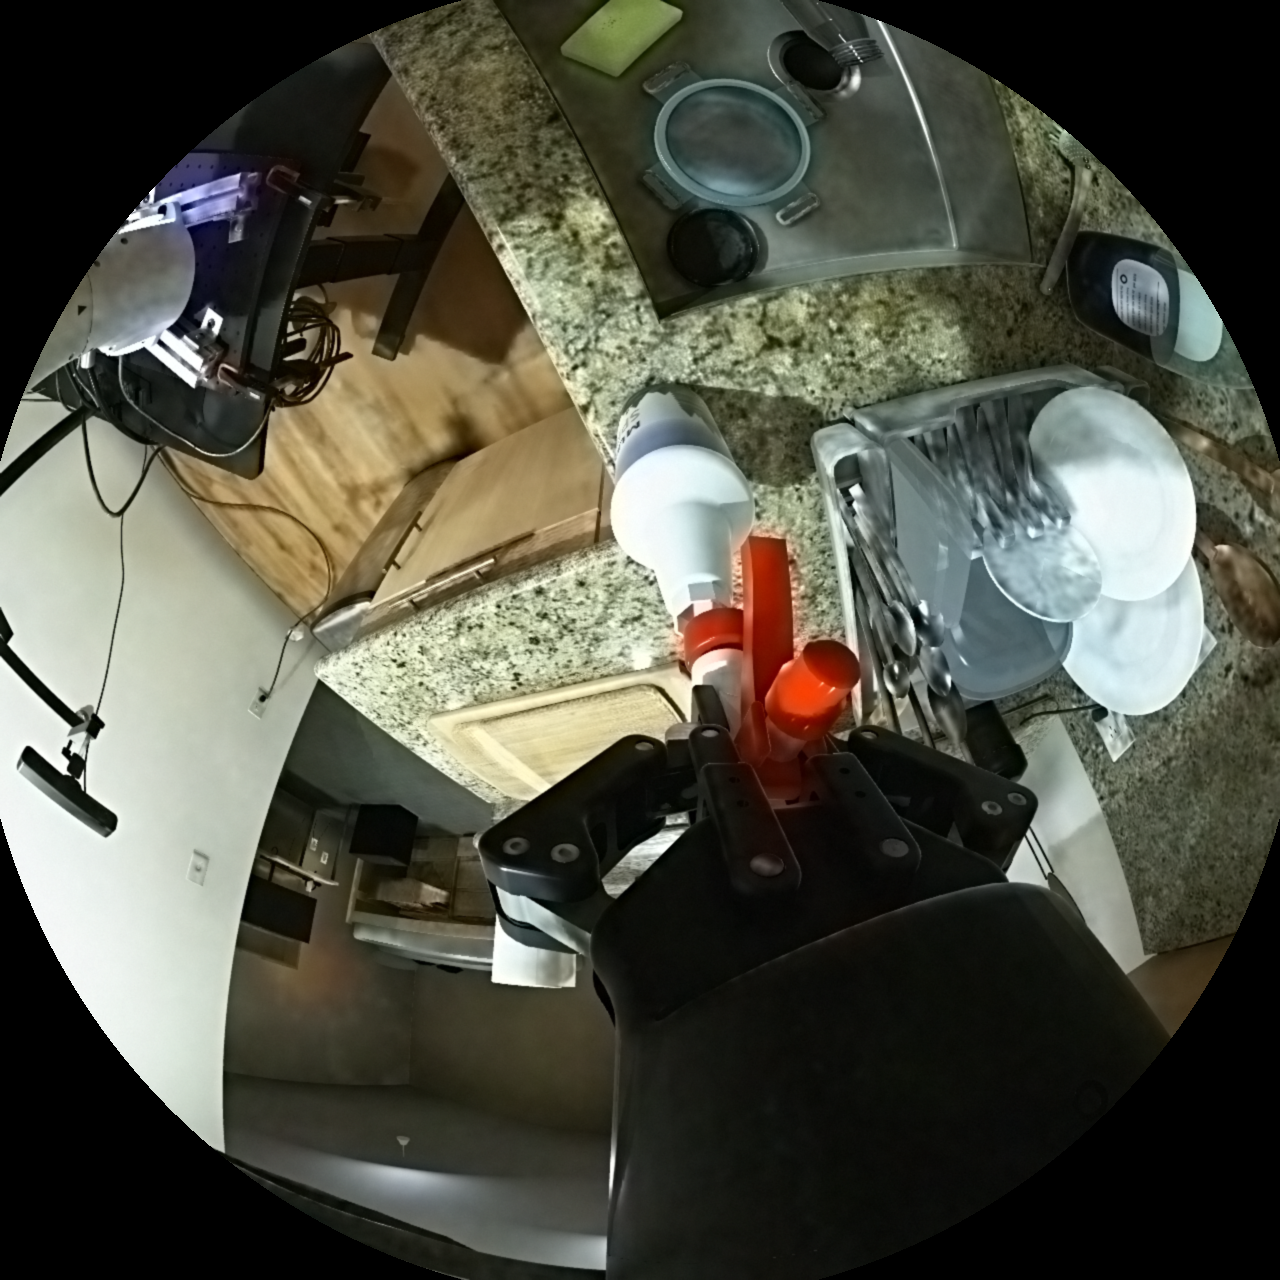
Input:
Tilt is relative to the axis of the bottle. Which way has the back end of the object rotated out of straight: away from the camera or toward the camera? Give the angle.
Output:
Away from the camera, 3°
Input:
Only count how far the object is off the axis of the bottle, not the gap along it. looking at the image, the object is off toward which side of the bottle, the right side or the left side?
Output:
the right side
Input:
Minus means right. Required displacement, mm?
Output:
6.8 mm
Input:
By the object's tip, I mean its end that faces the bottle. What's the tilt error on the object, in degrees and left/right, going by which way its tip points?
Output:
3° right
